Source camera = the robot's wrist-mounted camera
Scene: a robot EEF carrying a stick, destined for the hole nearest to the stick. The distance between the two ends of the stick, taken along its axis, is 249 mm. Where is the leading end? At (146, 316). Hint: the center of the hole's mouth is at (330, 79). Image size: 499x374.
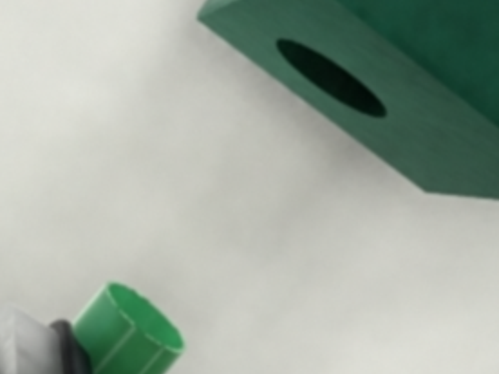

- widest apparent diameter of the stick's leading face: 104 px
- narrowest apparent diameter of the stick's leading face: 28 px
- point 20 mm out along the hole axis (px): (182, 294)
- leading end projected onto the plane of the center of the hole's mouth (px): (313, 74)
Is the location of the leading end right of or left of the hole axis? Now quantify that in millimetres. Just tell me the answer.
left, 1.3 mm
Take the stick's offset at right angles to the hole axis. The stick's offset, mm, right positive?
-1.3 mm
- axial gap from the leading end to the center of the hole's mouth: 22.9 mm
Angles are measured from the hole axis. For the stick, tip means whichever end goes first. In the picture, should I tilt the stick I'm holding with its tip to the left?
Yes
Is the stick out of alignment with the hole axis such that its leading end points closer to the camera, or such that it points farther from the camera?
closer
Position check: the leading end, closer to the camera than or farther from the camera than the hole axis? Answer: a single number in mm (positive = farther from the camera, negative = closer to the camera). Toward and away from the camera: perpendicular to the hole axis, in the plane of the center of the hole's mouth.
2.1
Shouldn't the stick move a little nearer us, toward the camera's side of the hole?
Yes
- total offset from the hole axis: 2.5 mm
